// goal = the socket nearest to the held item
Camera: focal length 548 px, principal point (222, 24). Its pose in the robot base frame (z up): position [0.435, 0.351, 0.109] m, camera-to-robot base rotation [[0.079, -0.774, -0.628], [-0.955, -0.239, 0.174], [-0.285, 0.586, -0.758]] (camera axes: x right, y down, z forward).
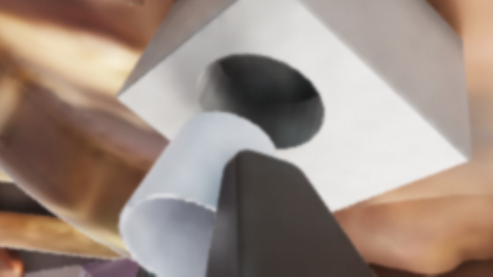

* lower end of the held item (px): (227, 152)
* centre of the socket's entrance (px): (258, 104)
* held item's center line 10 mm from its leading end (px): (209, 197)
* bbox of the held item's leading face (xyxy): [176, 109, 280, 190]
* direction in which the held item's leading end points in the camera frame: [0.29, -0.51, 0.81]
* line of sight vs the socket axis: 47°
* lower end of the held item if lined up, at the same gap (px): (251, 127)
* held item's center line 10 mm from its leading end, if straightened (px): (209, 201)
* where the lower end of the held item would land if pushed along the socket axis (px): (235, 129)
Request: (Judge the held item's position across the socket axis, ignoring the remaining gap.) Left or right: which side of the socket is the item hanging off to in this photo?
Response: left
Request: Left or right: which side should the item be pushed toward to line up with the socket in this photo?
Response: right
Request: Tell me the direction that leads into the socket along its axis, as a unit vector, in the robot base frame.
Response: [0.00, 0.00, -1.00]
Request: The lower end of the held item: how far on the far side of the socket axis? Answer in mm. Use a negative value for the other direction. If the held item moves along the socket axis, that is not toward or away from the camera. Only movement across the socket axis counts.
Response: 8.1
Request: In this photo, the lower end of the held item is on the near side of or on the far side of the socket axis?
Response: far side
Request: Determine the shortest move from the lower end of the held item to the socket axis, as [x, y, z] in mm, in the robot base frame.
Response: [7.8, -3.3, 0.0]
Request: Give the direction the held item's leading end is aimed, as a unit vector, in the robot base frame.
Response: [-0.09, -0.01, -1.00]
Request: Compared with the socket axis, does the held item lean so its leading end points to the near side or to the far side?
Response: far side
